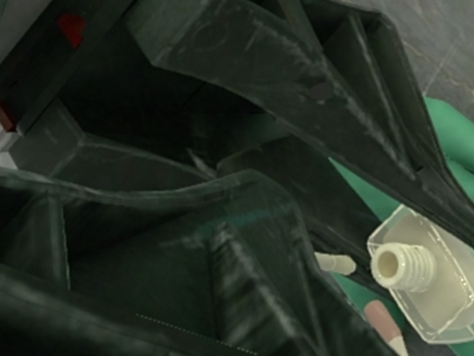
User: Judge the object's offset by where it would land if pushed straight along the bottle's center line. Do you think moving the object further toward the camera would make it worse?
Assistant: No
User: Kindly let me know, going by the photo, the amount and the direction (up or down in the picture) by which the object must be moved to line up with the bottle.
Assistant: Up, 2 mm
